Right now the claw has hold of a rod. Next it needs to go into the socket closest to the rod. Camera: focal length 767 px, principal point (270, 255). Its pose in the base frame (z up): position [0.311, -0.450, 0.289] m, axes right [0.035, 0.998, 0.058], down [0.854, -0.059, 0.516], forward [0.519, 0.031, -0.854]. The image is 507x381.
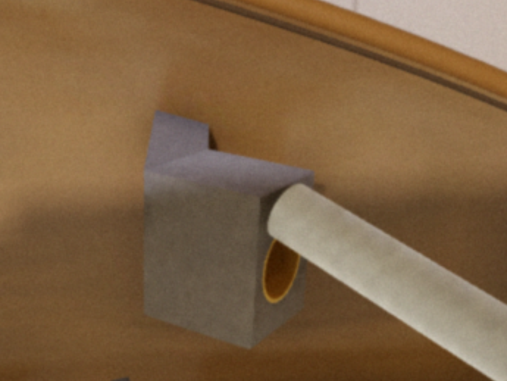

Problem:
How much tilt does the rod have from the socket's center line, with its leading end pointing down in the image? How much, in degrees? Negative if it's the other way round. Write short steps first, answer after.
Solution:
Leading end at (287, 210)
50 mm back along its center line: (435, 302)
If it were straight, that would be at (459, 250)
The difference has a component of 56.3 px down in the image
At about 3.92 px/mm, that's 56.3 / 3.92 = 14.4 mm
Its rear end leans asin(14.4 / 50) = 17° that way, so its leading end points up in the image
So: -17
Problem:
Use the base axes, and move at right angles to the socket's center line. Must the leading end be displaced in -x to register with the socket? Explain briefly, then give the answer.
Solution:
Move down in the image ≈ 15.7 mm, along [0.83, -0.30, 0.46]
Move away from the camera ≈ 13.5 mm, along [0.55, 0.45, -0.70]
x: 15.7 × 0.83 + 13.5 × 0.55 = 20.5 mm
So: no
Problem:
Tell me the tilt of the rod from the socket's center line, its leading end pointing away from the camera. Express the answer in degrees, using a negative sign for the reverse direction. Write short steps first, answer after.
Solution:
If it were straight, the rod would be seen about 65° from end-on
It's seen about 63° from end-on
Its rear end leans 65 - 63 = 2° towards the camera, so its leading end points away from the camera
So: +2
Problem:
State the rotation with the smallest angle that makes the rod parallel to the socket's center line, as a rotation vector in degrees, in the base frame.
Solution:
[-11, -7, 11]
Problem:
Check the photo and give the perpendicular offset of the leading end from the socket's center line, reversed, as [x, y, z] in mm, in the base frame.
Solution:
[20.5, 1.4, -2.2]
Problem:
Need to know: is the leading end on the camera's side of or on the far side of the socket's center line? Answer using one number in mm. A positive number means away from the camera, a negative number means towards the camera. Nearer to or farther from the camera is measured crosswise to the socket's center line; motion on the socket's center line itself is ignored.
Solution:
-13.5
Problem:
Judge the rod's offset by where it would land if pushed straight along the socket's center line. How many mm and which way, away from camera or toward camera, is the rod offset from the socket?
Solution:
13.5 mm toward the camera.
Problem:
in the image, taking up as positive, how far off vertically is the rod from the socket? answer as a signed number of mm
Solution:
+15.7 mm
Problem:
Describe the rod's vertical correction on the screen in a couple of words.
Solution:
Move it down
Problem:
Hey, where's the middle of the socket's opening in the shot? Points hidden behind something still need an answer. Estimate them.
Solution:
(282, 264)
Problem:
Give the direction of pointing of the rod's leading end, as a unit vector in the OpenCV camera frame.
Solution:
[-0.74, -0.49, 0.45]
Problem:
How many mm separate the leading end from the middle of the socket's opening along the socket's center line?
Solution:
3.8 mm
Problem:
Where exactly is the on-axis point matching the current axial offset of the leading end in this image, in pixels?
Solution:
(293, 267)
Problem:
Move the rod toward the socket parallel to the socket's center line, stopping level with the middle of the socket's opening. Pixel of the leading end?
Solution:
(276, 207)
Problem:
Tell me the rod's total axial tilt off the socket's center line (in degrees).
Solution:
17
